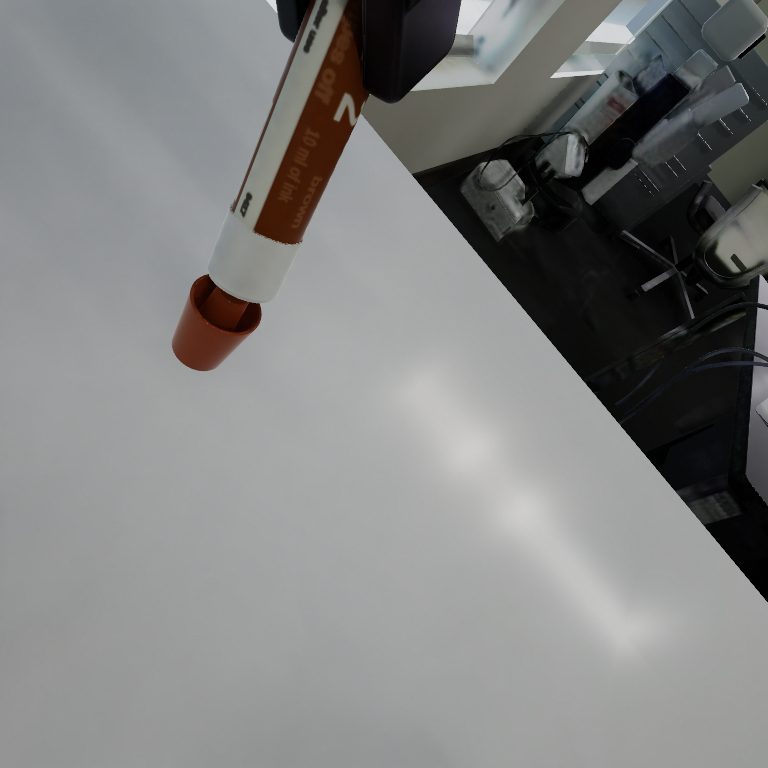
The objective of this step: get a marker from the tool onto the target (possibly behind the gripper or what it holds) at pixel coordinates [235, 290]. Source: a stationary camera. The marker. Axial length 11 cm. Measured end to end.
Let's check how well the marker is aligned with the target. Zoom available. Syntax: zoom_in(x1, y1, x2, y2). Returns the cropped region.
zoom_in(130, 150, 340, 360)
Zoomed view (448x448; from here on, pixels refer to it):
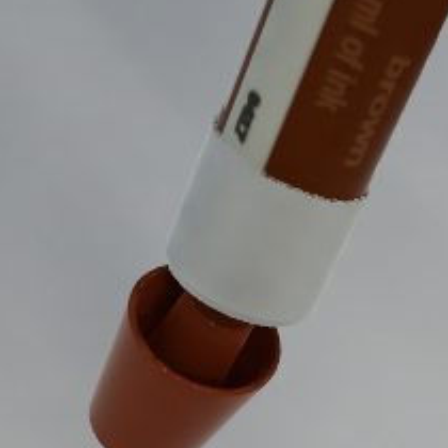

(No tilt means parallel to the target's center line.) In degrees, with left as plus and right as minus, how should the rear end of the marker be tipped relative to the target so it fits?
-9°

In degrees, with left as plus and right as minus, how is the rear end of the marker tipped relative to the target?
+9°
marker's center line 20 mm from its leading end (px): (304, 128)
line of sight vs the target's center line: 44°
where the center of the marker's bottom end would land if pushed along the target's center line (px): (227, 301)

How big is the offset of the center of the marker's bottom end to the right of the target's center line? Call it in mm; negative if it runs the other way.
0
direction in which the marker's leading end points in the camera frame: [-0.48, 0.73, 0.50]
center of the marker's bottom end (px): (239, 282)
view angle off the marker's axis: 63°

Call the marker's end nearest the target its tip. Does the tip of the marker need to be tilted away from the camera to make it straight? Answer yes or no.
yes

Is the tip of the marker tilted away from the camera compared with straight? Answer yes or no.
no
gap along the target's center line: 4 mm
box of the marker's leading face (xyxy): [162, 236, 312, 330]
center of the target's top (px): (225, 300)
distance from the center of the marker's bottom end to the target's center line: 0 mm
